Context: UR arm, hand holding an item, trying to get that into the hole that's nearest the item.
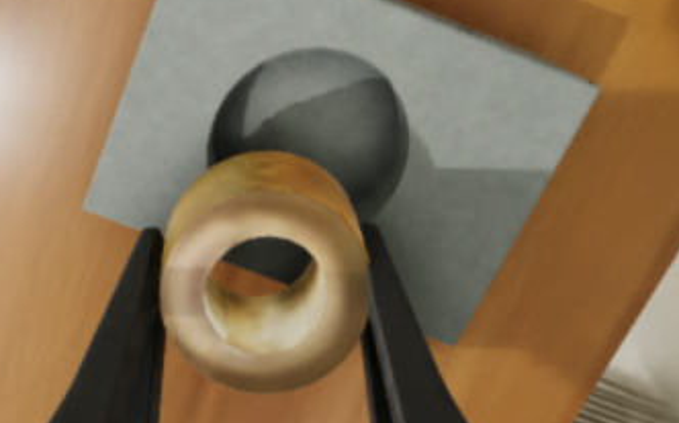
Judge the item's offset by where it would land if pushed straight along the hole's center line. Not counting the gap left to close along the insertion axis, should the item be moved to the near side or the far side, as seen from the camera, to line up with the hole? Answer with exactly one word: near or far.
near
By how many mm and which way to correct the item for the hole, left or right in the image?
11 mm right
